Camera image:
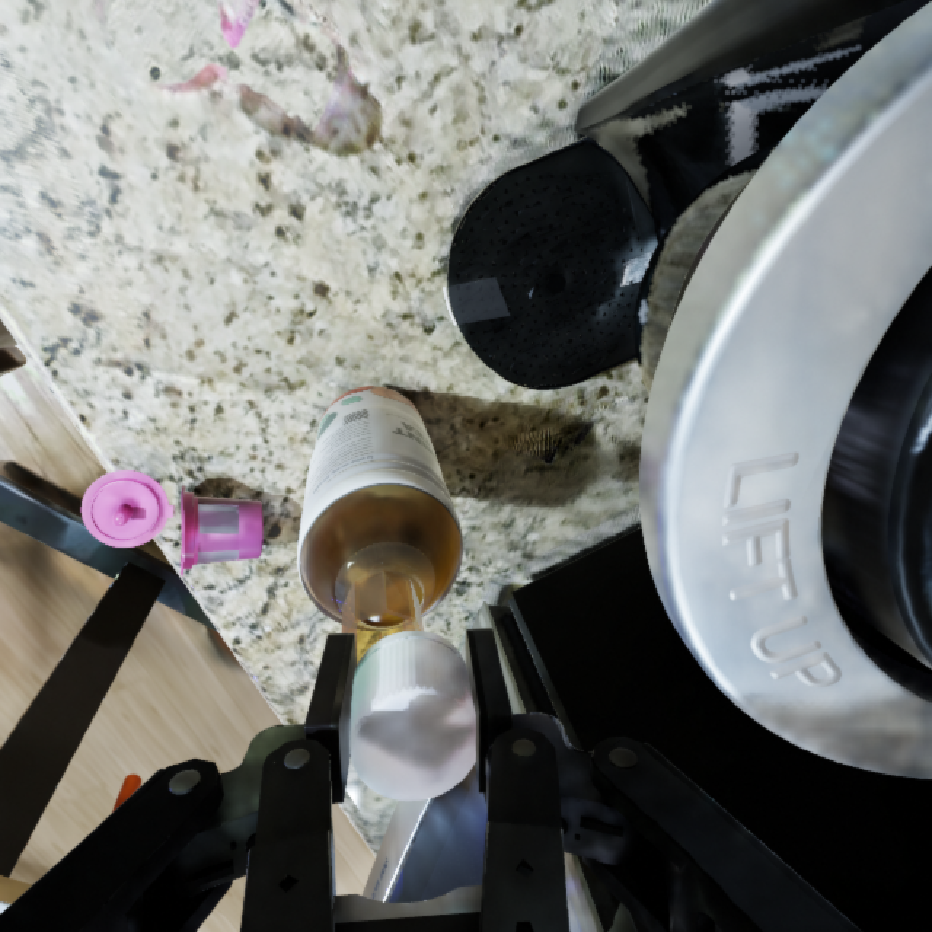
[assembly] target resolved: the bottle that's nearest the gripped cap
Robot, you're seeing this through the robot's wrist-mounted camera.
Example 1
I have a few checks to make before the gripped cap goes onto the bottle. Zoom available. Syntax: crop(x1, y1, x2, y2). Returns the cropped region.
crop(260, 440, 610, 790)
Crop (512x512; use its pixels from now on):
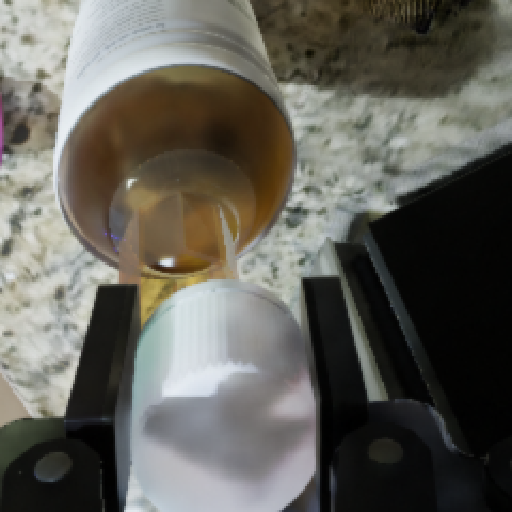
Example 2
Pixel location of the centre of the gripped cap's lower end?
[220, 355]
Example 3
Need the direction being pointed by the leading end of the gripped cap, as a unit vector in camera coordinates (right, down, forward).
[-0.16, -0.26, 0.95]
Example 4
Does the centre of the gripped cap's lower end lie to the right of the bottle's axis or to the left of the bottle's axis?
right
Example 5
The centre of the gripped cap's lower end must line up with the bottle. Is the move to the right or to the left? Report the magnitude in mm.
left, 6.4 mm
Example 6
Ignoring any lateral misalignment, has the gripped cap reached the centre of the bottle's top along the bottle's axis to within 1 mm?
no
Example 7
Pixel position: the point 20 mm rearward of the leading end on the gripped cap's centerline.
[228, 431]
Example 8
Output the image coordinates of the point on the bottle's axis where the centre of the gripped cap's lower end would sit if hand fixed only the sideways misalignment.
[188, 392]
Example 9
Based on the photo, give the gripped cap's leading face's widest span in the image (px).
170 px
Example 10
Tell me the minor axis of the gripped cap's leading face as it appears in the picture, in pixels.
146 px
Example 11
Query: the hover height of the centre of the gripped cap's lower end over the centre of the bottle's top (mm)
26.4 mm
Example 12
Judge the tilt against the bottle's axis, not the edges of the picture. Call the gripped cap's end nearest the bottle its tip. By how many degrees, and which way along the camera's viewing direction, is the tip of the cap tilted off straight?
7° away from the camera
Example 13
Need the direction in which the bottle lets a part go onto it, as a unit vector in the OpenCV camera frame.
[-0.17, -0.36, 0.91]
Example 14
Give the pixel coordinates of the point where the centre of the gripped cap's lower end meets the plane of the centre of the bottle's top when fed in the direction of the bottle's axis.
[208, 266]
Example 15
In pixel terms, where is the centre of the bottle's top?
[180, 299]
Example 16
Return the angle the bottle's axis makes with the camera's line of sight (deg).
38 degrees
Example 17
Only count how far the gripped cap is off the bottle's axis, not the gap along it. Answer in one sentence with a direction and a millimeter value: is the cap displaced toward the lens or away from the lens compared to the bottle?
It is displaced 7.3 mm toward the lens.
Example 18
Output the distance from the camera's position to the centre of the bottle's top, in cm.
19.2 cm
